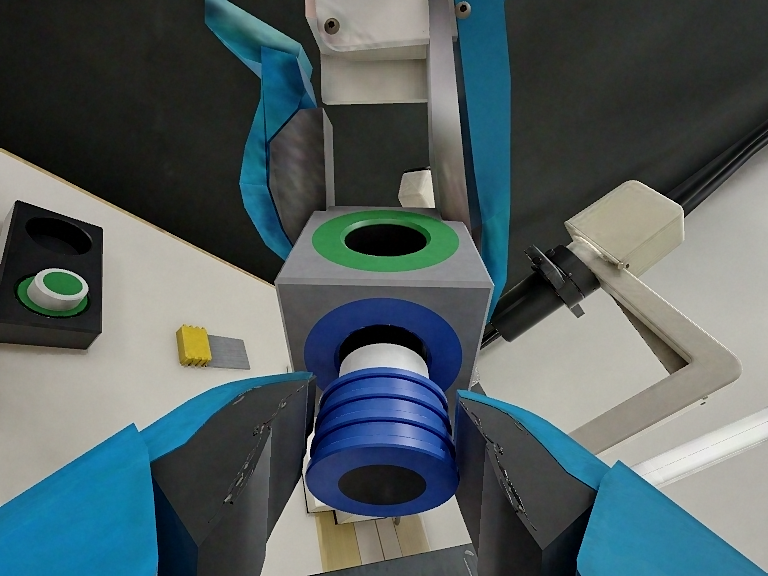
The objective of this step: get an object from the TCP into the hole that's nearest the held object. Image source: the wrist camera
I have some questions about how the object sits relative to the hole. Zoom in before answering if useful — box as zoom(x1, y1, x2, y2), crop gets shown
zoom(270, 290, 520, 540)
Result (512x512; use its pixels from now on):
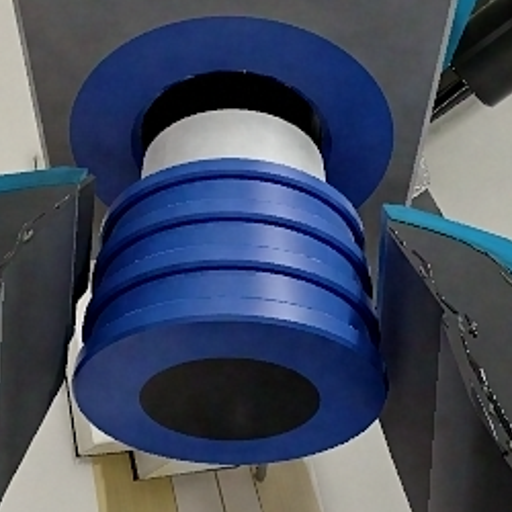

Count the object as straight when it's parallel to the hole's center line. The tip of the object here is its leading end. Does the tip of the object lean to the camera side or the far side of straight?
It leans to the camera side, by 3°.

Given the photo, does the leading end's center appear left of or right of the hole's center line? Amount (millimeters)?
Right, 0.5 mm

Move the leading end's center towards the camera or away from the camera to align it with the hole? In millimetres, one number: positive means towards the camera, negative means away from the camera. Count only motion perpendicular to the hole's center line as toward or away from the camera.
2.6
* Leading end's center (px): [233, 169]
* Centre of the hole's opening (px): [230, 147]
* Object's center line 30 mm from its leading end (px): [230, 335]
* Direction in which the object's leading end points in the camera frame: [0.01, -0.59, 0.81]
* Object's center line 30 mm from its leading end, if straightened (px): [229, 329]
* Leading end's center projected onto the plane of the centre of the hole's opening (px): [233, 158]
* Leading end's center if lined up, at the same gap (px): [230, 158]
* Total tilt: 3 degrees
